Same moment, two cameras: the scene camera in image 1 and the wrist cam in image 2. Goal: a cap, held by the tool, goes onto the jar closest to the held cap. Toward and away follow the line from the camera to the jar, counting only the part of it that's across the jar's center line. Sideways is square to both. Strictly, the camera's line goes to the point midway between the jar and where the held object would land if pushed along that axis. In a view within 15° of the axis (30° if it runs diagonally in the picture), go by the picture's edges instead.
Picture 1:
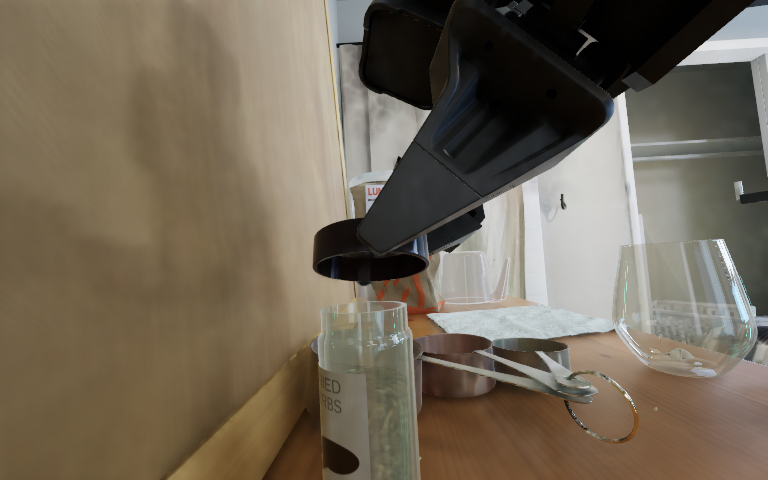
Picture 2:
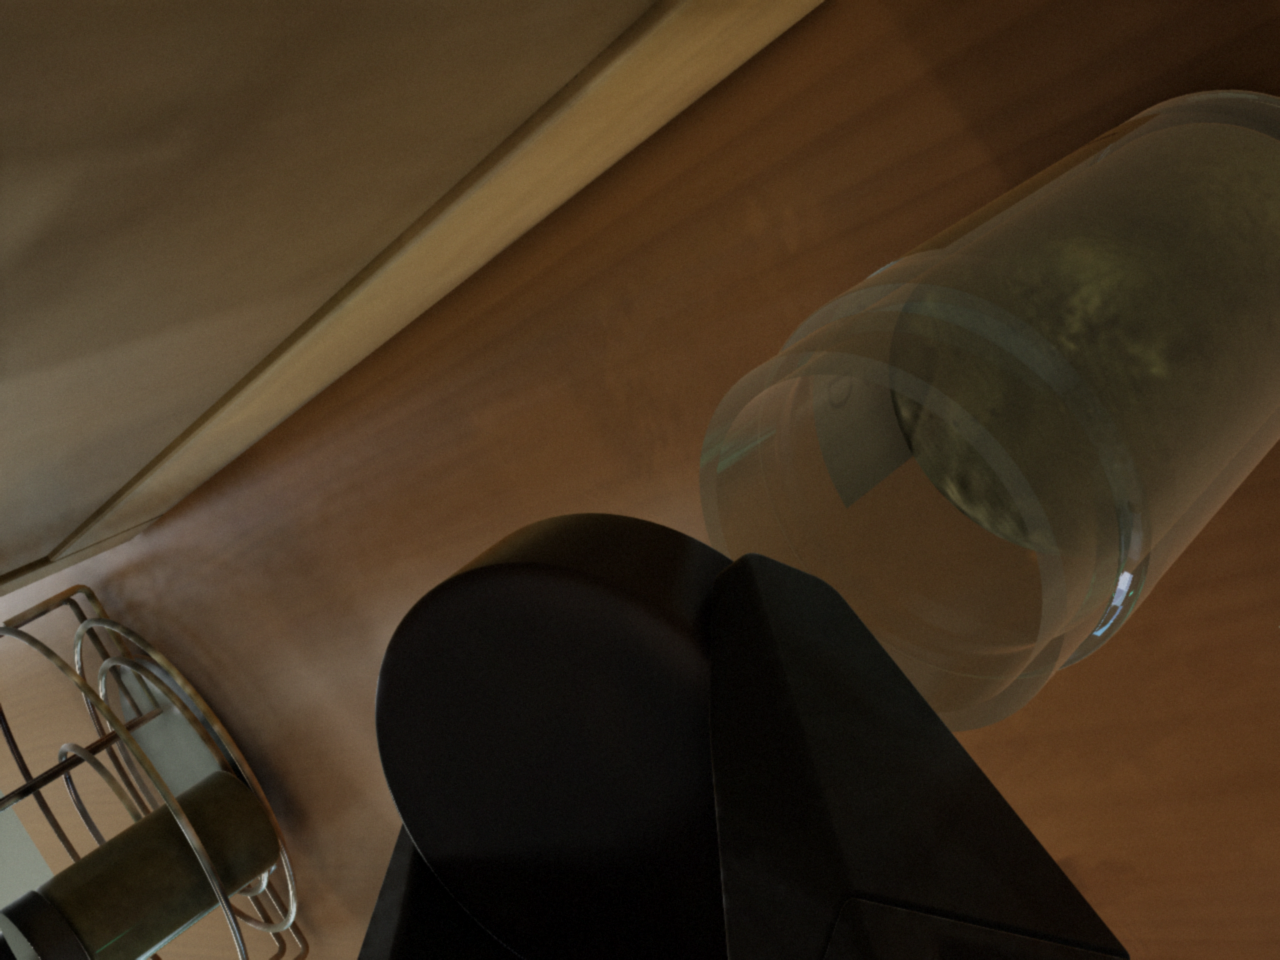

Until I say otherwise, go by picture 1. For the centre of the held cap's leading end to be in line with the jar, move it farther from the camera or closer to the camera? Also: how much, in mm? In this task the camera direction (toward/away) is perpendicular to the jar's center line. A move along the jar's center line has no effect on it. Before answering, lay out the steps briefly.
Picture 1: leading end at [371, 268], jar at [364, 306]
Picture 2: leading end at [638, 729], jar at [865, 550]
Let g be the gap along the axis, d the offset away from picture 1's camera, and s the offset to the right in picture 1
s ≈ 3.8 mm
In picture 1 it looks 13.9 mm out along the axis: 0.99 g + 0.13 d = 13.9
In picture 2 it looks 26.9 mm out along the axis: 0.71 g - 0.69 d + 0.15 s = 26.9
Solving: g = 16.8 mm, d = -20.9 mm
So: 20.9 mm farther
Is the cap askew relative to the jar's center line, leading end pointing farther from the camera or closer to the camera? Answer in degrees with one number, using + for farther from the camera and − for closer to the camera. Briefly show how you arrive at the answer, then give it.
If it were straight, the cap would be seen about 89° from end-on
It's seen about 105° from end-on
Its tail end leans 105 - 89 = 16° farther from the camera, so its leading end points closer to the camera
So: -16
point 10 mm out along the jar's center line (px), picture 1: [362, 283]
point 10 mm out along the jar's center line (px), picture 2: [800, 604]
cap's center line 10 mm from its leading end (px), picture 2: [585, 787]
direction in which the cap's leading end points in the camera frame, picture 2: [0.46, -0.35, 0.82]
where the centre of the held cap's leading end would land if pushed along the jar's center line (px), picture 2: [746, 639]
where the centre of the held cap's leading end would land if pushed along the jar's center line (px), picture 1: [373, 313]
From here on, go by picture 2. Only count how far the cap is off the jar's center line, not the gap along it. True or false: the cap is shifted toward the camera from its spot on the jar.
False
